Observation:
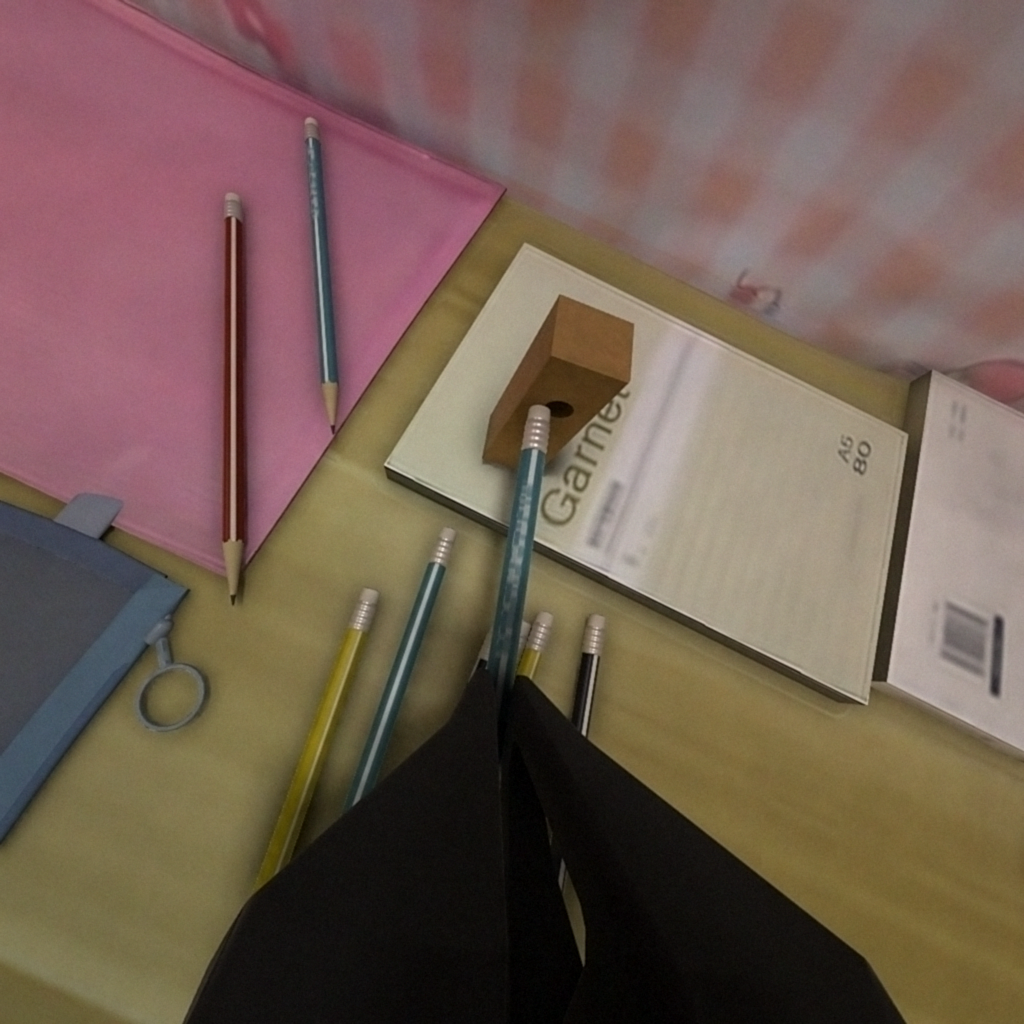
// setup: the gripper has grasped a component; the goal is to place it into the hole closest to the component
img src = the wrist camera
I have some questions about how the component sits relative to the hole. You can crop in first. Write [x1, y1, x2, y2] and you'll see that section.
[480, 370, 610, 500]
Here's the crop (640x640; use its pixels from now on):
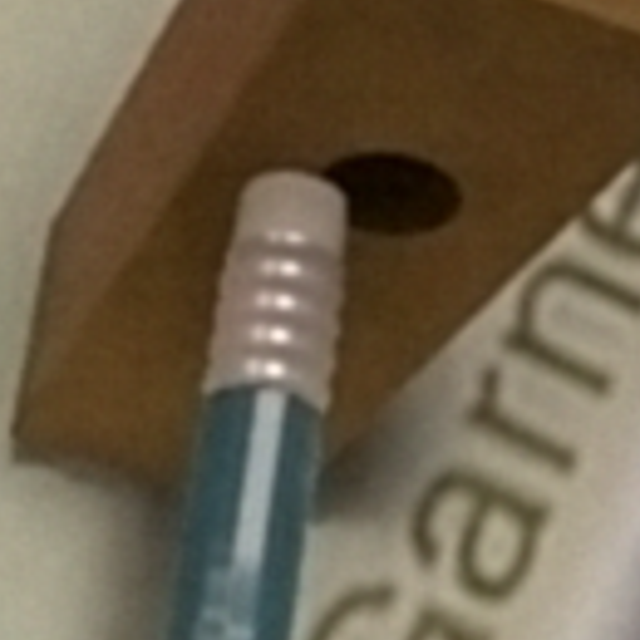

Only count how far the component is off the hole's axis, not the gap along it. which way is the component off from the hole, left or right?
left

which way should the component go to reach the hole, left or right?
right

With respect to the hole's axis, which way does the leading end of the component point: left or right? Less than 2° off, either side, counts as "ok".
ok

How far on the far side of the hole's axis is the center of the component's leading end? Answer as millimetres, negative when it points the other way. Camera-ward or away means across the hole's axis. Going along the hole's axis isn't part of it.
0.5
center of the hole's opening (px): (388, 195)
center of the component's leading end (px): (295, 195)
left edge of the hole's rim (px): (314, 185)
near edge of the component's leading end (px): (298, 164)
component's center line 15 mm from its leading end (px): (262, 411)
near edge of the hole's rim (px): (395, 152)
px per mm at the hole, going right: 16.4
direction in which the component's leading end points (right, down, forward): [0.15, -0.93, 0.34]

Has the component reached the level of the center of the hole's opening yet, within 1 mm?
yes
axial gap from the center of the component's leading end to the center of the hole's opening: 0.5 mm
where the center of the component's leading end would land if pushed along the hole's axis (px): (296, 188)
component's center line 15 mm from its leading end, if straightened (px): (263, 411)
